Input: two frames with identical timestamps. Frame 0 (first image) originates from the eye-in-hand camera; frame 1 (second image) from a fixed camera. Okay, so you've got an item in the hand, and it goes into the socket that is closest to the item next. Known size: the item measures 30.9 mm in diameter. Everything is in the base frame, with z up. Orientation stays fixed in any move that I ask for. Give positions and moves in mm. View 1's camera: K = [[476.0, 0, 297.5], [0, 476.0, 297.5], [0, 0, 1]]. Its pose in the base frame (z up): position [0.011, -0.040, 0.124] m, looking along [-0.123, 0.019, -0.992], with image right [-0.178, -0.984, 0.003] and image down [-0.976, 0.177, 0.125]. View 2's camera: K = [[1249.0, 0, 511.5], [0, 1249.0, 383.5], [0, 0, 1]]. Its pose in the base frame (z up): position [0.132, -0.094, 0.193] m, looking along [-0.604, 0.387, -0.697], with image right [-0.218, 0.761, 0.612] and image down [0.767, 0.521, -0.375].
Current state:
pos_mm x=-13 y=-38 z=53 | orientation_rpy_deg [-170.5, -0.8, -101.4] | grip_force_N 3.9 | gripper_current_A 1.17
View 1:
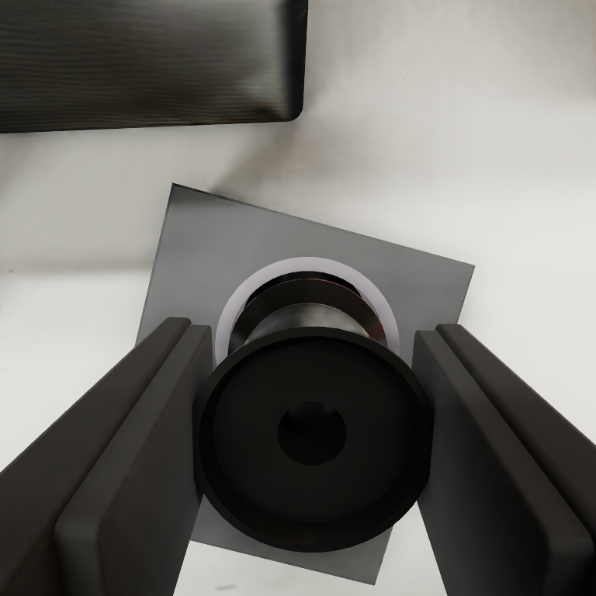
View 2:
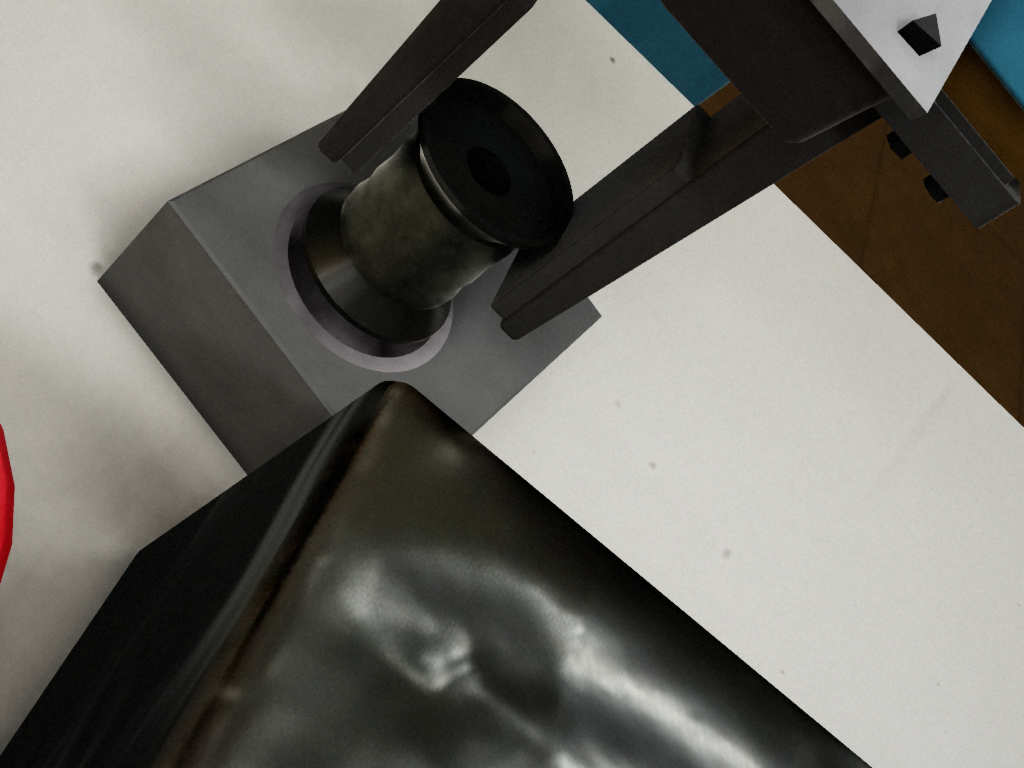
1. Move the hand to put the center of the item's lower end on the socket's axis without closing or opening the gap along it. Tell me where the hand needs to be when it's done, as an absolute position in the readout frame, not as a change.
x=-12 y=-38 z=53
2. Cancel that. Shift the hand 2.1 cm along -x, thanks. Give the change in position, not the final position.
x=-21 y=0 z=0
